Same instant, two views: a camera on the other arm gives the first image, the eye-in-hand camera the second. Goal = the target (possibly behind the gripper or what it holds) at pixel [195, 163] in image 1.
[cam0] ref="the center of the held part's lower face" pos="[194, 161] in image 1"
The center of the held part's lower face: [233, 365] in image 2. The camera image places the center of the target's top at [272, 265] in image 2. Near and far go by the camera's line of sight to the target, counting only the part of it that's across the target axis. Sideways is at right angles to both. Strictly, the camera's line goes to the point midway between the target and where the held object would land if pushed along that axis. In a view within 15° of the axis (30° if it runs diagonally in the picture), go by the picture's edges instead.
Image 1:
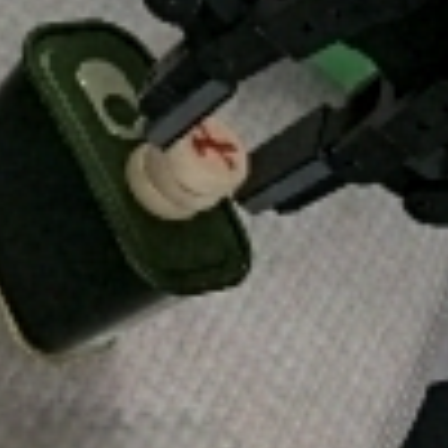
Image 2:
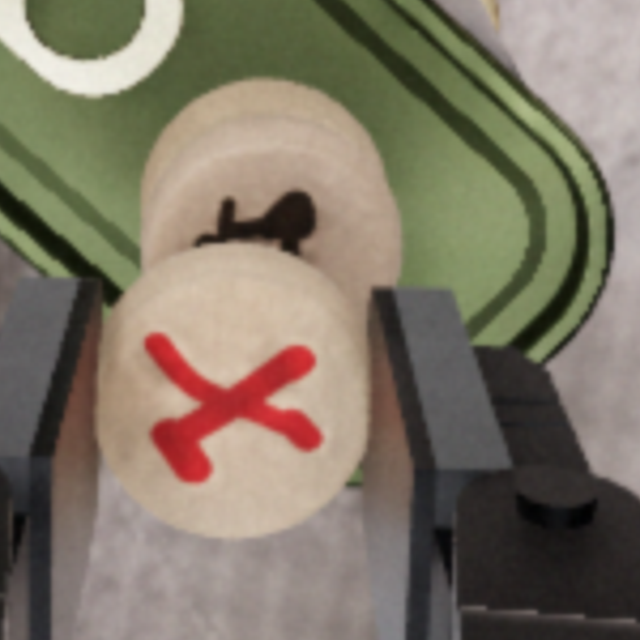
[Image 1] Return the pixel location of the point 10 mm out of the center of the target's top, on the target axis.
[213, 150]
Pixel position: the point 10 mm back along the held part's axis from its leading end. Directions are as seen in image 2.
[232, 412]
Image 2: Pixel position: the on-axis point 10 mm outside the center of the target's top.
[273, 309]
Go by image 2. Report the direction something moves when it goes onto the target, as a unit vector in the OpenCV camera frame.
[0.00, -0.19, 0.98]
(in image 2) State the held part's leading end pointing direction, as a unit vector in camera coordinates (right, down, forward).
[0.00, -0.15, 0.99]
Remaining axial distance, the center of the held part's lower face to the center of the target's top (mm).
7.7 mm
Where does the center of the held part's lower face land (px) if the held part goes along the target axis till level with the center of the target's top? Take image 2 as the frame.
[234, 329]
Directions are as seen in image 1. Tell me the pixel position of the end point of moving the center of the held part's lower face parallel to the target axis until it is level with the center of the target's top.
[180, 171]
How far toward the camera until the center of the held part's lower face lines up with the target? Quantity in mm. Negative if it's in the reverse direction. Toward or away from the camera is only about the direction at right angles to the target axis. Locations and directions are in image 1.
-7.1
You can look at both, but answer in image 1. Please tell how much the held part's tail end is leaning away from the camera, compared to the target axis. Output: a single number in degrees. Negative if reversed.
2
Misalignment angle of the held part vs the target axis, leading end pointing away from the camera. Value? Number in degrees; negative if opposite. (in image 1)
-2
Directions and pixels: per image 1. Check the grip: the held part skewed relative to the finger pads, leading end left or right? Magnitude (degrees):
Unclear from this view: somewhere between 11° left and 17° right. A closer look or another angle would help.
